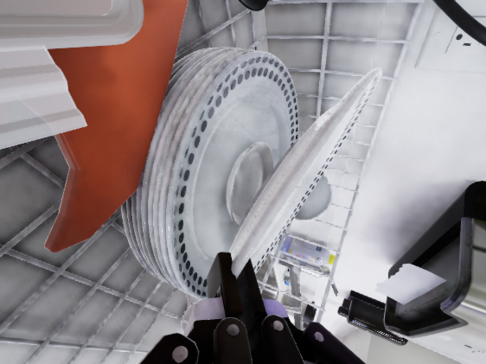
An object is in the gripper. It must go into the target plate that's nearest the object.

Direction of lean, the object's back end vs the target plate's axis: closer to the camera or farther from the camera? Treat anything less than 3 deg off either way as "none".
Farther
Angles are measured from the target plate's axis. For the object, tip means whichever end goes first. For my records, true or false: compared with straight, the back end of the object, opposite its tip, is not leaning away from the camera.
False
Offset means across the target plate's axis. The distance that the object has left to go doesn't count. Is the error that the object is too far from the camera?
No
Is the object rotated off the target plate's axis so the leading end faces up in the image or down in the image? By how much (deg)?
Up, 16.8 deg
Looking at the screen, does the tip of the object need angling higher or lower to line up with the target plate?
Lower
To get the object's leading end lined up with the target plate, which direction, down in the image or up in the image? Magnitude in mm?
Down, 1 mm
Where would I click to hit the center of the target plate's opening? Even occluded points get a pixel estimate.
(259, 188)
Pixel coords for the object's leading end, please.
(275, 192)
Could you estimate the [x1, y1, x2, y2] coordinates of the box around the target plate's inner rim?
[173, 58, 297, 296]
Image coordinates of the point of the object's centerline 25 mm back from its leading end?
(295, 205)
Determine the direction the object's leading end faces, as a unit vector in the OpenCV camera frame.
[-0.82, -0.55, 0.12]
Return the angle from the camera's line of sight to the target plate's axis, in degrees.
67.0 deg
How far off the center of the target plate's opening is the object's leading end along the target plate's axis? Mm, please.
28 mm
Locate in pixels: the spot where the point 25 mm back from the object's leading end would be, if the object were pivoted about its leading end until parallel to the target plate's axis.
(297, 199)
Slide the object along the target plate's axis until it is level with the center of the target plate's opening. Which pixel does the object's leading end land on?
(251, 186)
